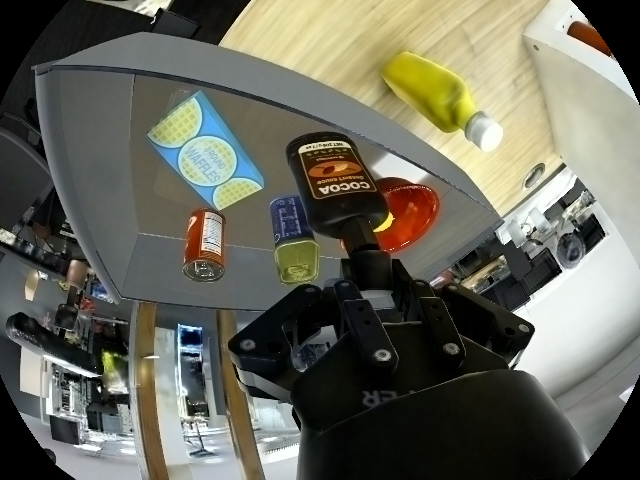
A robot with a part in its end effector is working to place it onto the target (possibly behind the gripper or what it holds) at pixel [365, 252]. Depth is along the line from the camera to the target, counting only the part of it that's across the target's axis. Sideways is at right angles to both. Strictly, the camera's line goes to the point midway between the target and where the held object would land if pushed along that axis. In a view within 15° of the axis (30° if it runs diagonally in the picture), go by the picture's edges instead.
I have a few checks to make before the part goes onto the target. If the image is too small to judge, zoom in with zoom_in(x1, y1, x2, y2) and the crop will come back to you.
zoom_in(330, 210, 430, 310)
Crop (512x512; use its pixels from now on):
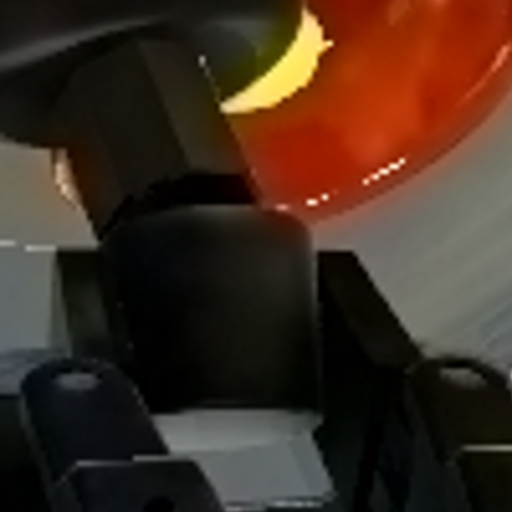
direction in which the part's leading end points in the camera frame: [0.03, -0.91, 0.41]
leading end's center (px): [205, 243]
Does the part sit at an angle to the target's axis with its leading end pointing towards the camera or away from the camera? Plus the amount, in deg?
towards, 7°
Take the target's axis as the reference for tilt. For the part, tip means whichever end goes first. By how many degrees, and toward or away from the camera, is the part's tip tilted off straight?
7 degrees, toward the camera.
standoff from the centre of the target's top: 0.0049 m
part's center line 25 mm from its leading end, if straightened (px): [267, 402]
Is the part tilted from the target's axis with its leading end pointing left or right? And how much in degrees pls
right, 18°
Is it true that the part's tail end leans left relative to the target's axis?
yes
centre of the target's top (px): [182, 219]
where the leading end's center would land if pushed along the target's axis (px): [193, 214]
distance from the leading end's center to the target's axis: 0.0018 m
